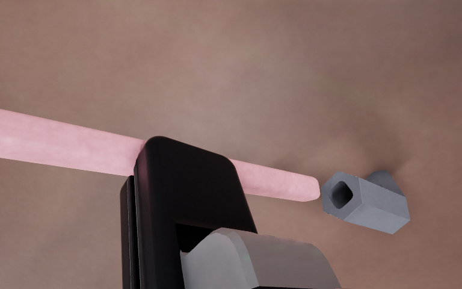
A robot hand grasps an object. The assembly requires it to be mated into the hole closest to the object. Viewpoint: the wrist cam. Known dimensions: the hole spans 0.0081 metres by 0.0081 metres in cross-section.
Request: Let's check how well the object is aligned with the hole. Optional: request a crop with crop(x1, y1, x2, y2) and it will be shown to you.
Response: crop(240, 130, 360, 250)
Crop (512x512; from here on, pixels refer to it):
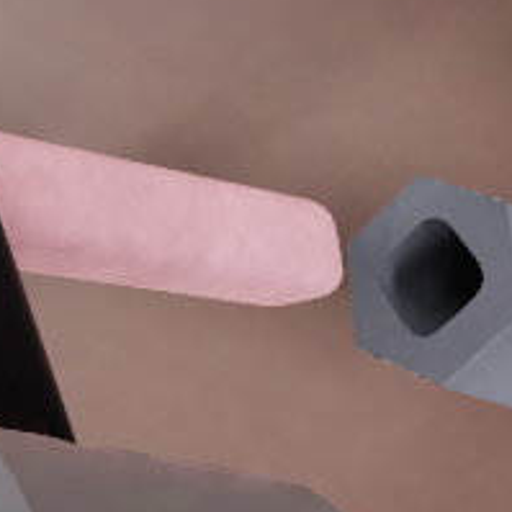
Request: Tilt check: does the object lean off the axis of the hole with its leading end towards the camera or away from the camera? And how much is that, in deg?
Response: 5° away
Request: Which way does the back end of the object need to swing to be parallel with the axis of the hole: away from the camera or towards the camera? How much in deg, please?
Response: 5° away
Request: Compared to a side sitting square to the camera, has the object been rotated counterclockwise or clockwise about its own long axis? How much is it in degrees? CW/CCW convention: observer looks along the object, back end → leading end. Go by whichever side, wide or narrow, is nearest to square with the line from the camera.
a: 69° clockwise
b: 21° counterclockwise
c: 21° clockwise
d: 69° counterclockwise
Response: b
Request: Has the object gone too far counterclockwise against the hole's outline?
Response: No
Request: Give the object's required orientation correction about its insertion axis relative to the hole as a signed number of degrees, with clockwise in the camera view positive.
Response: -29°
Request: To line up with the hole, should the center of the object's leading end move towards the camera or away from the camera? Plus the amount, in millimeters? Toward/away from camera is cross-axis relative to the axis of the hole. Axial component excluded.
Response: 2.9 mm towards
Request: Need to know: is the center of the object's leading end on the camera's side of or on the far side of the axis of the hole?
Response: Far side
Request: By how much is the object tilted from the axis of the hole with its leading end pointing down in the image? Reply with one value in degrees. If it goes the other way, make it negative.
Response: -5
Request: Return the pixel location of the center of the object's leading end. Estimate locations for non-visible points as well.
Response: (310, 257)
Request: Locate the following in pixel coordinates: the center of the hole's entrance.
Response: (428, 276)
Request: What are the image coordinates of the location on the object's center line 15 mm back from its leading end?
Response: (186, 234)
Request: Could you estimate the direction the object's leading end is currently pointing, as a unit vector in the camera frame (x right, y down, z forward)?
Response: [0.75, 0.20, 0.63]
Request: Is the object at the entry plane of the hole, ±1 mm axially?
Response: No
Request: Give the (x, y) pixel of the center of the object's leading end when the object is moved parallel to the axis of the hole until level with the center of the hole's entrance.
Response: (393, 285)
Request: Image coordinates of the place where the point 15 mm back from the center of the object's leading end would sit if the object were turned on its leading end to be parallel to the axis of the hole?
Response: (178, 212)
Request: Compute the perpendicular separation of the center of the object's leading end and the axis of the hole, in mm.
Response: 3.3
